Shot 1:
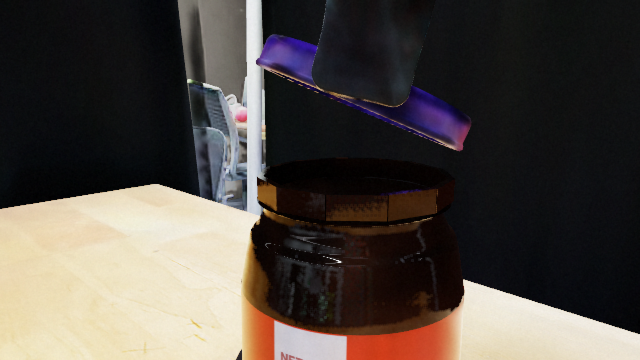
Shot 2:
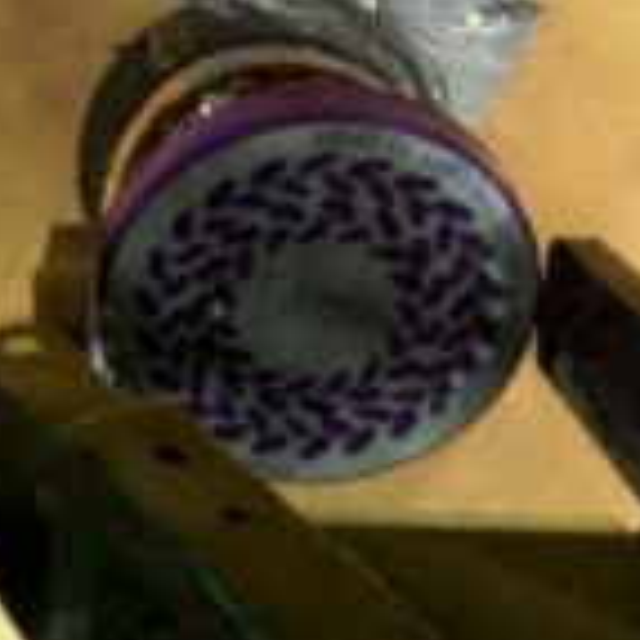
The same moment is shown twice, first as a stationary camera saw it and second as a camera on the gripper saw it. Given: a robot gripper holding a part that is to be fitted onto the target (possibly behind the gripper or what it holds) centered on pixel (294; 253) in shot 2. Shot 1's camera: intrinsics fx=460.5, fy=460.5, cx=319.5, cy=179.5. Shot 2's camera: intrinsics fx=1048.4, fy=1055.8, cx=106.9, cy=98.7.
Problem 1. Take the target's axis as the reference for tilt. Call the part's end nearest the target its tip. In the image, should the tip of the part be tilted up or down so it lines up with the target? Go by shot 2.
down
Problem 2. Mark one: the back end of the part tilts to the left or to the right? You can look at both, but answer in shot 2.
right
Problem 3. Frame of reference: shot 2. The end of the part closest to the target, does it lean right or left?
It leans left.
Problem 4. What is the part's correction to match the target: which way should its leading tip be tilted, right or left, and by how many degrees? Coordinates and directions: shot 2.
Right, 4 degrees
